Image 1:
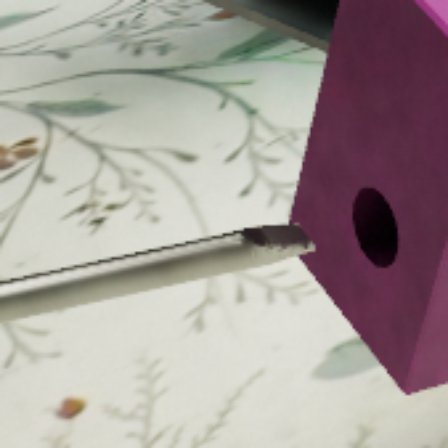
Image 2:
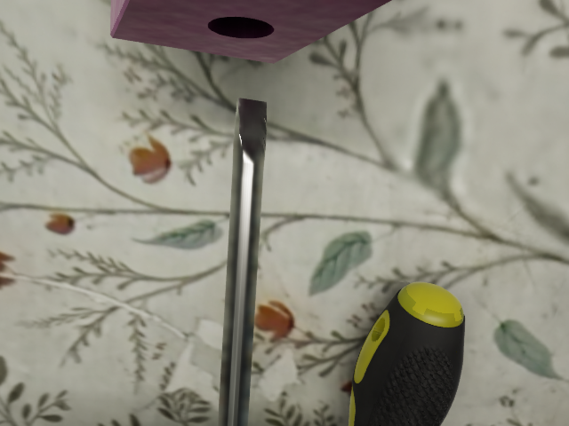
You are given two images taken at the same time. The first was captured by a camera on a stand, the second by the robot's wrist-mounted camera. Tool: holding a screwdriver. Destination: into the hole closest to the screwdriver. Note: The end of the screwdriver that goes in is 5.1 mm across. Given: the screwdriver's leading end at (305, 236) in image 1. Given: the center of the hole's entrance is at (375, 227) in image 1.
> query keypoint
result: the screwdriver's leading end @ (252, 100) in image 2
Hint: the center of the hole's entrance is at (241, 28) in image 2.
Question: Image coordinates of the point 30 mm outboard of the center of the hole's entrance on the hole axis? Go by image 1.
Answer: (165, 279)

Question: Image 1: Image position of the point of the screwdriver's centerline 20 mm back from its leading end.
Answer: (160, 267)

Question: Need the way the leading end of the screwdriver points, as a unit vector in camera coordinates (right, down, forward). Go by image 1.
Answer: [0.89, -0.15, 0.43]

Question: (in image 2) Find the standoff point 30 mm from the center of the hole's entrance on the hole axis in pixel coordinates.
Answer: (234, 217)

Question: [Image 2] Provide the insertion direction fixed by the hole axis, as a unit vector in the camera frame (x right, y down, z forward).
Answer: [0.04, -1.00, -0.03]

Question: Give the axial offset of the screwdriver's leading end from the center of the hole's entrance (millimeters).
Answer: 11.6

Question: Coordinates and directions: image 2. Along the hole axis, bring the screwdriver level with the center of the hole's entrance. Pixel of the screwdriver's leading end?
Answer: (254, 24)

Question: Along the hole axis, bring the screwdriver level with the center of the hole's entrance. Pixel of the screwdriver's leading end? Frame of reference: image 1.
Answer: (384, 217)

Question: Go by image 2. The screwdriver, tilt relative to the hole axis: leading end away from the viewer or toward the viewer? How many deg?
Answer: 1° away

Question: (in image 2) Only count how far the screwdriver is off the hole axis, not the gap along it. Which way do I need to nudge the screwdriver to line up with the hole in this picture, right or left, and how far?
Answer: Left, 2.1 mm

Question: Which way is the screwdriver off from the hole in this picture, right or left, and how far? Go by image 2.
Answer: Right, 2.1 mm

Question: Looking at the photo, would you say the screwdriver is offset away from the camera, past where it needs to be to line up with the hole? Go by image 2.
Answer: No

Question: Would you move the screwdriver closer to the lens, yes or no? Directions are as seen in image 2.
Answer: No

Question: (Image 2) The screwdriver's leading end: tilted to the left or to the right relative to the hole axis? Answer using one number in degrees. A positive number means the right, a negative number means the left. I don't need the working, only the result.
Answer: 1
